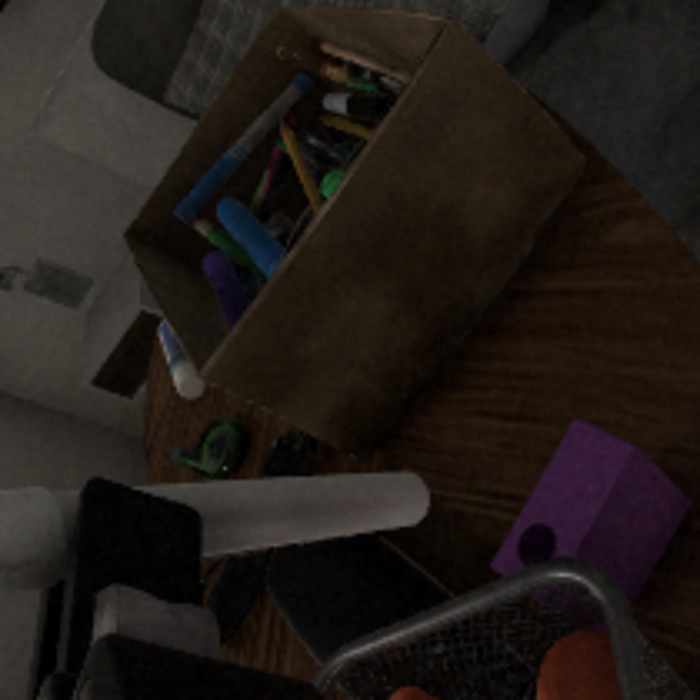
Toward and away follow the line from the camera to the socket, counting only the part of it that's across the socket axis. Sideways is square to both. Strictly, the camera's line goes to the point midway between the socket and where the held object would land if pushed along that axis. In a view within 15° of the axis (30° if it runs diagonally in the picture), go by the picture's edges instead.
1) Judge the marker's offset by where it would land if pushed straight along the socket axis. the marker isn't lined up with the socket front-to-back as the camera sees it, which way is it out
forward, toward the camera
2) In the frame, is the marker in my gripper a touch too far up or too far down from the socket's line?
down
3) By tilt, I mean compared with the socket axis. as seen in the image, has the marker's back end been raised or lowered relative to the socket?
it's been lowered.
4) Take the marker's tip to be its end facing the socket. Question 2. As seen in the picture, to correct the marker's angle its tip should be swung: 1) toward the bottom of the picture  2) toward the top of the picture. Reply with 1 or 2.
1
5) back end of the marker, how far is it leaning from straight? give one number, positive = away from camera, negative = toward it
-13°
